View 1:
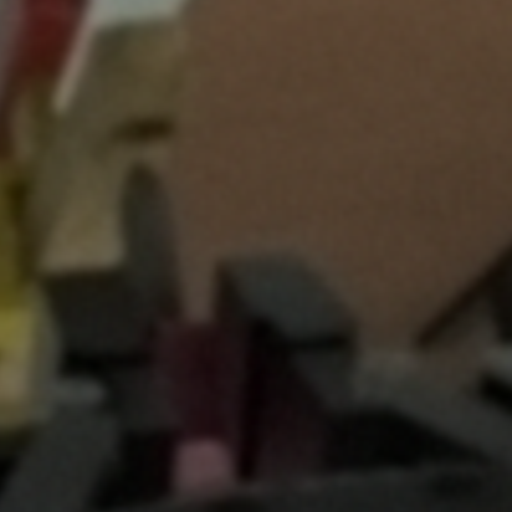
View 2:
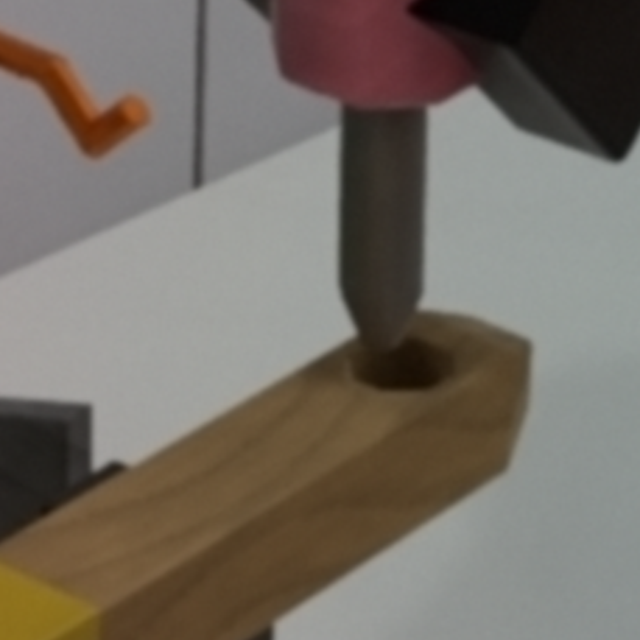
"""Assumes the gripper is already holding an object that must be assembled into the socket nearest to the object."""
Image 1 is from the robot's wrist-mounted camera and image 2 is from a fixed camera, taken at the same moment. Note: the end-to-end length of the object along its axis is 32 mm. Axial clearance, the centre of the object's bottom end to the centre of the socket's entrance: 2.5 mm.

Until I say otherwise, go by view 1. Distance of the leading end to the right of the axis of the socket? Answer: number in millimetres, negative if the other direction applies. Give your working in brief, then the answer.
Leading end at [139, 163], socket at [138, 131]
Gap along the axis ≈ 2.5 mm
Pushed straight in, it lands at [135, 140]
Its miss has a component of 4.5 px to the left
Scale that way ≈ 10.31 px/mm
Offset = 4.5 / 10.31 = 0.4 mm
Answer: -0.4
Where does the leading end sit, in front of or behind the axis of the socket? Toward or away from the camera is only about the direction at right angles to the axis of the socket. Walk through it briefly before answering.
View 1: leading end at [139, 163], socket at [138, 131]
View 2: leading end at [379, 345], socket at [399, 365]
Let g be the gap along the axis, d the offset away from view 1's camera, and s the offset to the right in view 1
s ≈ -0.4 mm
In view 1 it looks 3.2 mm out along the axis: 0.92 g + 0.39 d = 3.2
In view 2 it looks 1.2 mm out along the axis: 0.86 g - 0.47 d - 0.19 s = 1.2
Solving: g = 2.5 mm, d = 2.2 mm
Answer: Behind
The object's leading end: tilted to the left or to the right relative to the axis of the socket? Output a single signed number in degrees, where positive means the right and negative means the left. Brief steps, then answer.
Leading end at [139, 163]
20 mm back along its center line: [162, 352]
If it were straight, that would be at [167, 352]
The difference has a component of 5.5 px to the left
At about 10.83 px/mm, that's 5.5 / 10.83 = 0.5 mm
Its back end leans asin(0.5 / 20) = 1° that way, so its leading end points to the right
Answer: 1
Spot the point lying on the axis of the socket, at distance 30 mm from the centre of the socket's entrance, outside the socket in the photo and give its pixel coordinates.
[182, 419]
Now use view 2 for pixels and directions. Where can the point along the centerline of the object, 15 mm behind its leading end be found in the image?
[383, 125]
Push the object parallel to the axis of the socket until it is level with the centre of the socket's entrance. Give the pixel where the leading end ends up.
[377, 381]
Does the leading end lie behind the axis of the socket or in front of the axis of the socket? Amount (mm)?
In front, 2.0 mm
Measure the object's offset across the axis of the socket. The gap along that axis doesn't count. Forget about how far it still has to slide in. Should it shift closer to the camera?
No
